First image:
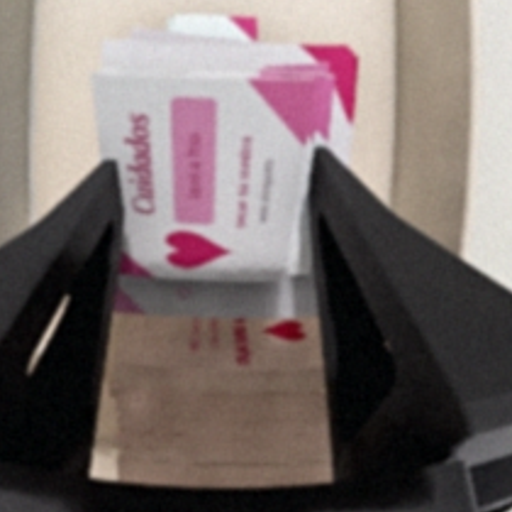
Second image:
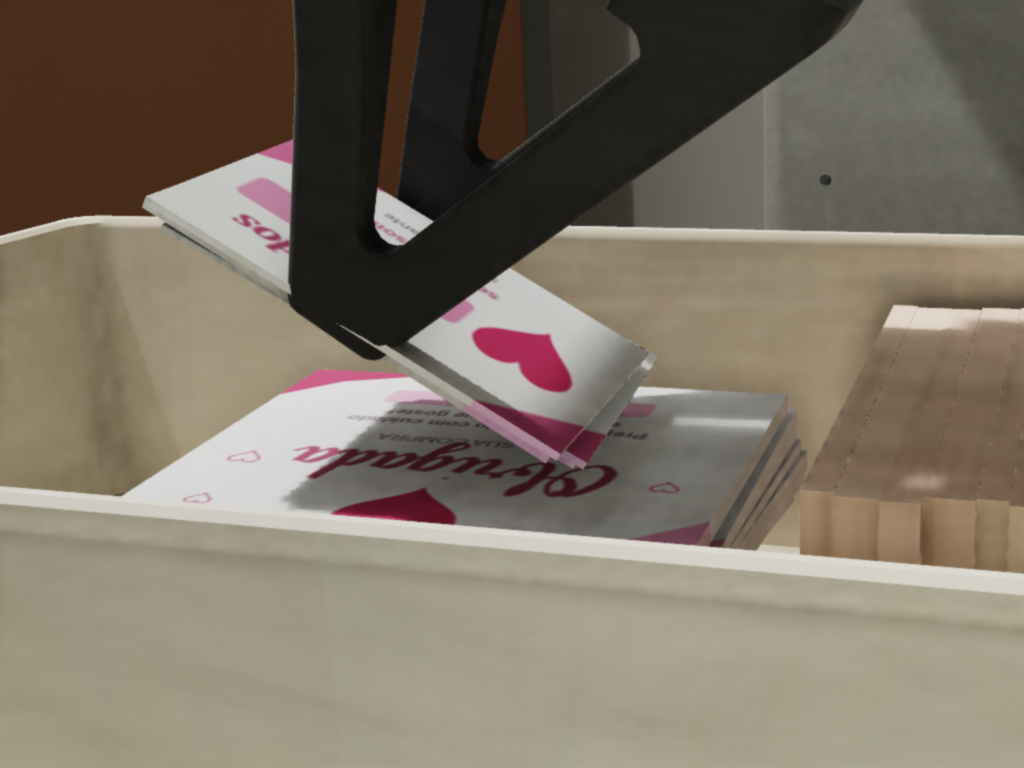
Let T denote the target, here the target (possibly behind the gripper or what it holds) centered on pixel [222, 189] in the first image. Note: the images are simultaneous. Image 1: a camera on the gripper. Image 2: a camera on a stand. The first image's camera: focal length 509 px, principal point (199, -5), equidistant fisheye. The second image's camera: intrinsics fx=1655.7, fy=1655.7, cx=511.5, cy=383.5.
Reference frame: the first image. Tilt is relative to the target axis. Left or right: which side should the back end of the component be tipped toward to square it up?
Right
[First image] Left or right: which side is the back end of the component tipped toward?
Left
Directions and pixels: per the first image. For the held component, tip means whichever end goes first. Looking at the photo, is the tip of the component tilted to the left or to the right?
To the right.
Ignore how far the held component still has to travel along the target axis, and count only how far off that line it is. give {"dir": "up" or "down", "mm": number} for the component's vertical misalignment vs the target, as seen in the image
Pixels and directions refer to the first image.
{"dir": "up", "mm": 5.7}
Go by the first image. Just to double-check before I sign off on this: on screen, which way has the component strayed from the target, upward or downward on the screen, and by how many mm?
Upward, 5.7 mm
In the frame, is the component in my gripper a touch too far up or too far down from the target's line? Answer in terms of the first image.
up
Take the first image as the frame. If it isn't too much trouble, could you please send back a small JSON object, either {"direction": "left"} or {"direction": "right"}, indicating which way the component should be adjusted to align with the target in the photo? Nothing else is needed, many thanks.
{"direction": "left"}
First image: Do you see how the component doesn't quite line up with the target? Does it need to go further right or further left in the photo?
It needs to go further left.
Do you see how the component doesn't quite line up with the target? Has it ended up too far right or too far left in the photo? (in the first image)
It's ended up too far right.
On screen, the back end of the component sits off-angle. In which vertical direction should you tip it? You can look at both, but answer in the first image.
Up
